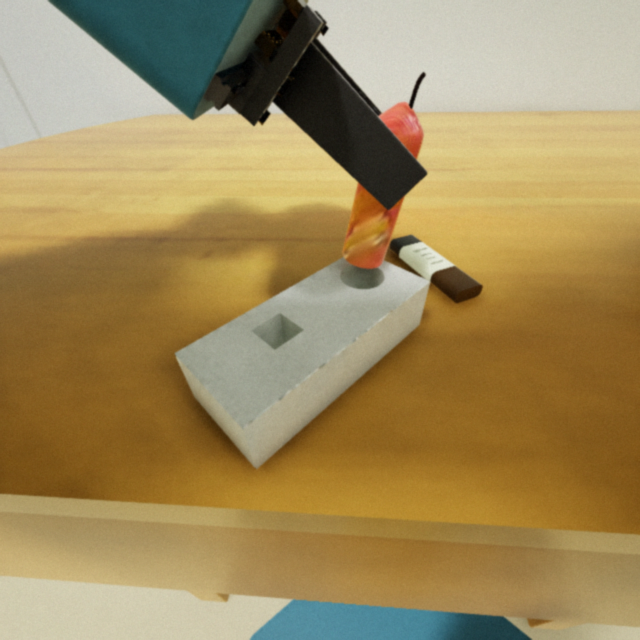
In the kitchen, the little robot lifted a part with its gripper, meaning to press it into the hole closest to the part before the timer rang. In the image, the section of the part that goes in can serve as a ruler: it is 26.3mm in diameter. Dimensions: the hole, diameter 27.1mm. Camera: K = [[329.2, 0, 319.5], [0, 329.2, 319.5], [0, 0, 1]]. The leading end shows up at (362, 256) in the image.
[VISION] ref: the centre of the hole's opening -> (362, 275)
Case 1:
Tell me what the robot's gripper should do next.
Swing the part's top 9.9° left, pivoting on its leading end. Move the part 0.6 mm right and 11.9 mm to the near side. Then slide it straight in.
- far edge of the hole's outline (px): (363, 263)
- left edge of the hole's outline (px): (339, 274)
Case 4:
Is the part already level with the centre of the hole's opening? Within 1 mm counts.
no
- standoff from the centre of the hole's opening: 6.1 mm
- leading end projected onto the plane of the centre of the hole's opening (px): (362, 265)
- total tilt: 9.9°
